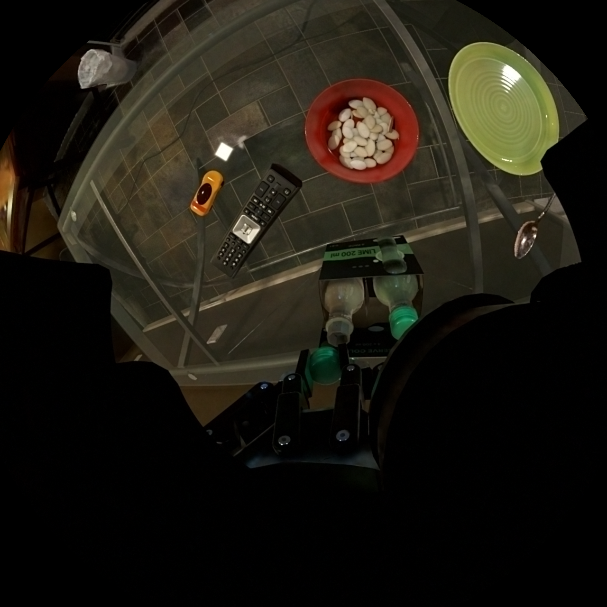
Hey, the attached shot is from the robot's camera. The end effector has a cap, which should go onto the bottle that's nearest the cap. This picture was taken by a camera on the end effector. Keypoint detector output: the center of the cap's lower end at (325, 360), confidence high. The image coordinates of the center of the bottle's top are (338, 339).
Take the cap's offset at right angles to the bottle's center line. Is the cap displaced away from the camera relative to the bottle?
No
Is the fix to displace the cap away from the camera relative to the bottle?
Yes
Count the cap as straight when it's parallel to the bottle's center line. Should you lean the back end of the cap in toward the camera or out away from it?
away
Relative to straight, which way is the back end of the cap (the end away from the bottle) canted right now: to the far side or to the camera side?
Camera side
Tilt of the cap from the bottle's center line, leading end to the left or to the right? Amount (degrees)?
Left, 5.0 deg
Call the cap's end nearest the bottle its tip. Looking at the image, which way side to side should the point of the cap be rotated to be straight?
Right
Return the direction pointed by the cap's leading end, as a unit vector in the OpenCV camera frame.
[0.09, -0.35, 0.93]
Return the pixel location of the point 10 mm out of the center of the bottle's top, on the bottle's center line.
(337, 347)
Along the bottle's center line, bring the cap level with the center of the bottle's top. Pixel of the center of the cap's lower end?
(329, 335)
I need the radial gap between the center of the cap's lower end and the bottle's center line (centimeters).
0.83 cm
